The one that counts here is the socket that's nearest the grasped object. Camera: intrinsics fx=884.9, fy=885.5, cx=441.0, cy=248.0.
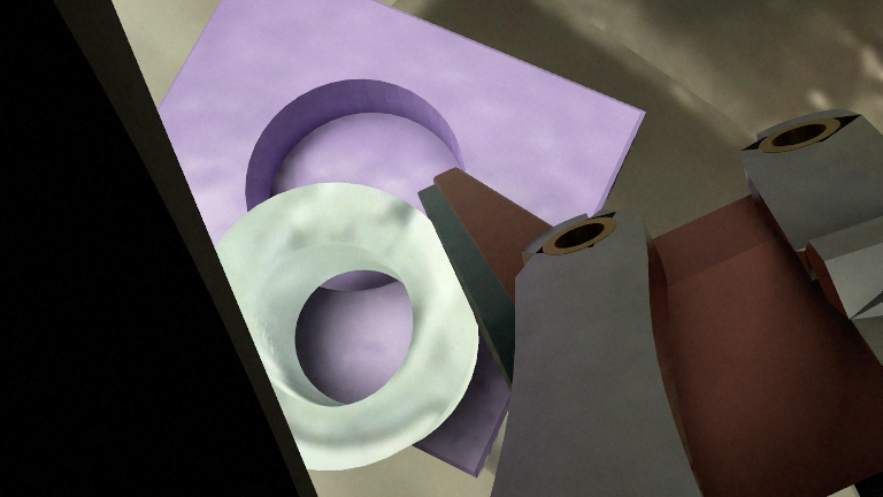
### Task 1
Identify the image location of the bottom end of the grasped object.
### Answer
(361, 336)

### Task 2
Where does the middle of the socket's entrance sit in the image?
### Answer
(354, 181)

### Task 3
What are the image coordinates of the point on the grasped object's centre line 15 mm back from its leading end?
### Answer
(345, 329)

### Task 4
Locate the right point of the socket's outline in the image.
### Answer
(465, 179)

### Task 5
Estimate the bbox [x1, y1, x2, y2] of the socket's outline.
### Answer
[245, 79, 464, 290]

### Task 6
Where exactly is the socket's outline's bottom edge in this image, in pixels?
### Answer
(351, 291)

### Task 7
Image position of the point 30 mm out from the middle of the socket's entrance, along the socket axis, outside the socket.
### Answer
(322, 119)

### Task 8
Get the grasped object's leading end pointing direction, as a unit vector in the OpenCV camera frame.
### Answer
[0.06, 0.17, 0.98]

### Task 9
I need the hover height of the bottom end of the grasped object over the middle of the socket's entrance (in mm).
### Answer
11.2

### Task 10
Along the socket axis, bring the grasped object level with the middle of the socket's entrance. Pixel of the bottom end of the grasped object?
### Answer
(371, 345)

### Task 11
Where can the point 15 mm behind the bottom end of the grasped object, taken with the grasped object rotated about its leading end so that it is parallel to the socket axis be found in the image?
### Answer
(346, 322)

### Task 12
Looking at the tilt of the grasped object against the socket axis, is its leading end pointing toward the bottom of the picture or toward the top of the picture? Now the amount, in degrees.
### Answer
4.1° up

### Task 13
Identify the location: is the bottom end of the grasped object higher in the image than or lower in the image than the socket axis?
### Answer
lower

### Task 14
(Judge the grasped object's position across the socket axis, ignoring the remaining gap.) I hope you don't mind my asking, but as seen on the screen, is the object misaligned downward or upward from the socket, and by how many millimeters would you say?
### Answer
Downward, 30.1 mm
